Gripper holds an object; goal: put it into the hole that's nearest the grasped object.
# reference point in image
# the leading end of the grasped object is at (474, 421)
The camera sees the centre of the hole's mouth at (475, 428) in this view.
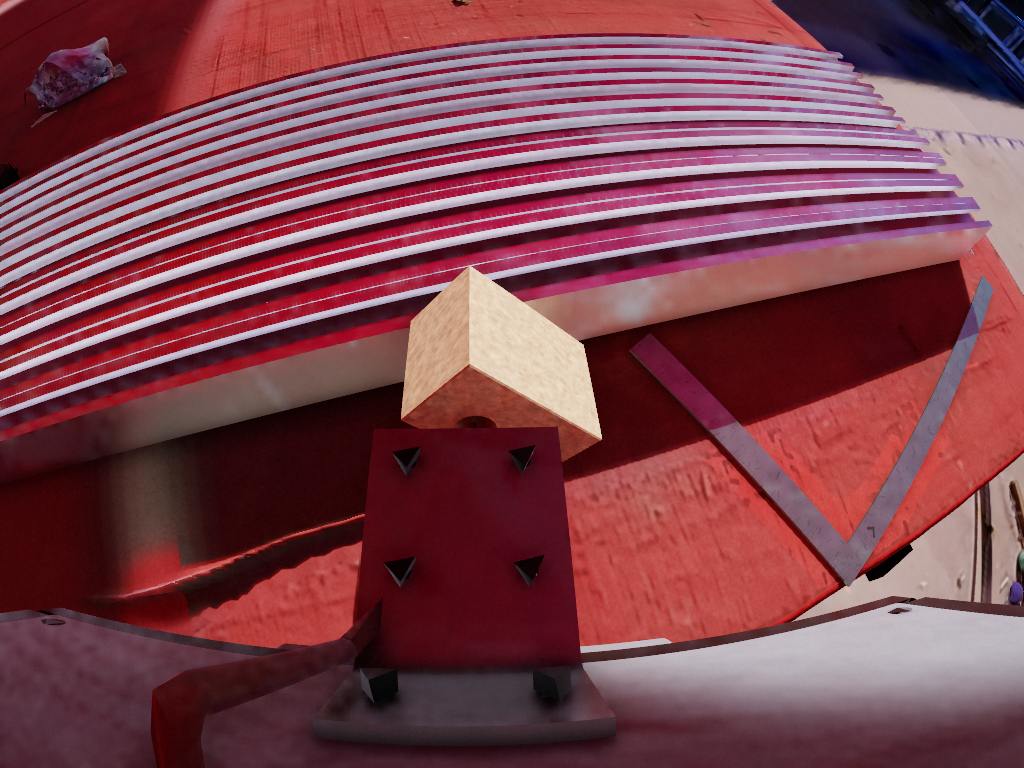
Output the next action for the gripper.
Swing the object's back end 12.2 degrees closer to the camera, pivoting on its leading end. Move the object 6.0 mm farther from the camera. Then guide it straight in.
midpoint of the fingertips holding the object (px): (478, 645)
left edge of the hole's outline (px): (453, 429)
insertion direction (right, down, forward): [-0.06, -0.76, 0.65]
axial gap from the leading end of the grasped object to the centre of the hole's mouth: 1.2 mm
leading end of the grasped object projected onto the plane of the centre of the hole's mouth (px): (474, 418)
